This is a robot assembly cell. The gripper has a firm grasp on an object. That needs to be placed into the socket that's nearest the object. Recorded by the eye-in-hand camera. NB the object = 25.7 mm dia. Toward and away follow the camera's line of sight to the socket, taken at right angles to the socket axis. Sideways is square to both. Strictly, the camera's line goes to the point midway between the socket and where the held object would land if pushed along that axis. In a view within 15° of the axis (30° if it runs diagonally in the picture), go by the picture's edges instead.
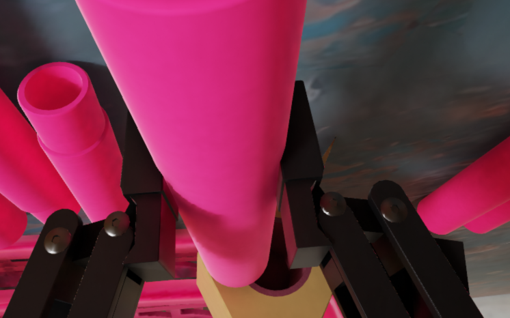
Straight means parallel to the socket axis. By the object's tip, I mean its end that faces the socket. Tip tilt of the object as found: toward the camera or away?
As found, the tip is tilted 6° away from the camera.

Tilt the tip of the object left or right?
Left

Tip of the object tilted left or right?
Right

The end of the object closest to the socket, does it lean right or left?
It leans right.

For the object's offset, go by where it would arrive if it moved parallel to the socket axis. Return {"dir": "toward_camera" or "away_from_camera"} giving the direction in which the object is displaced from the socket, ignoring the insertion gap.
{"dir": "toward_camera"}

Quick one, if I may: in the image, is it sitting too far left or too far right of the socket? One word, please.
left

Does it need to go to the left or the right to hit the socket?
right
